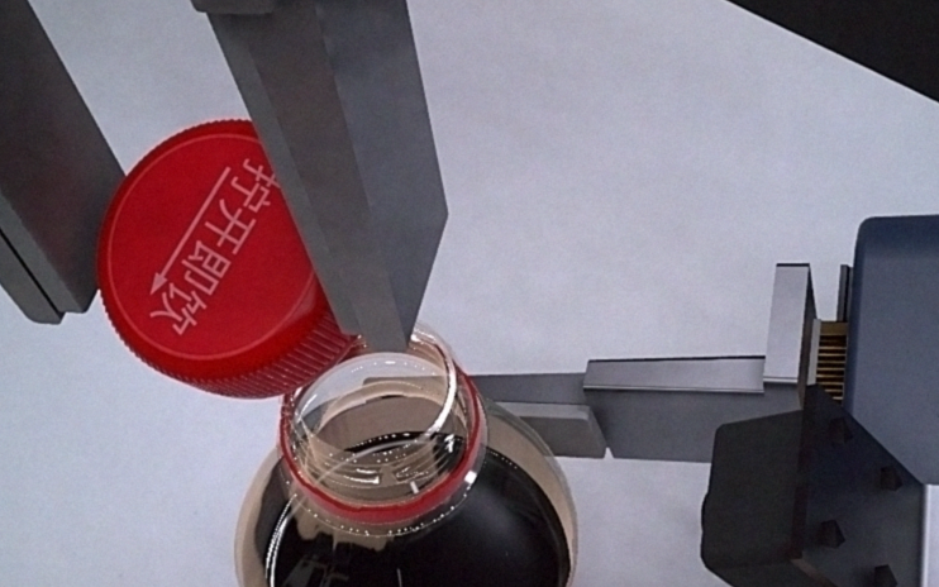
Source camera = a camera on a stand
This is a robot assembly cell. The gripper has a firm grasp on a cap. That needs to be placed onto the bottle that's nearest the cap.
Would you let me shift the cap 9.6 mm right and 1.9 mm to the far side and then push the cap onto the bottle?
Not yet. Swing the cap's tail end 17 deg right and 15 deg to the far side, pivoting on its leading end. Then make that move, and slide it straight on.
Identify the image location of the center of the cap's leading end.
(260, 273)
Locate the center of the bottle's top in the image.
(370, 383)
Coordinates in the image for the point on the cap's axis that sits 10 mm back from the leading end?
(222, 251)
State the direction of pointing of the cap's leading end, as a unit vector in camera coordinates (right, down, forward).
[0.25, 0.16, 0.96]
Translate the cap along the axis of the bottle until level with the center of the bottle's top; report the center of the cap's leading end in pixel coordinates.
(308, 413)
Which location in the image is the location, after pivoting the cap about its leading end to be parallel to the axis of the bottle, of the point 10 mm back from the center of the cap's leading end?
(243, 222)
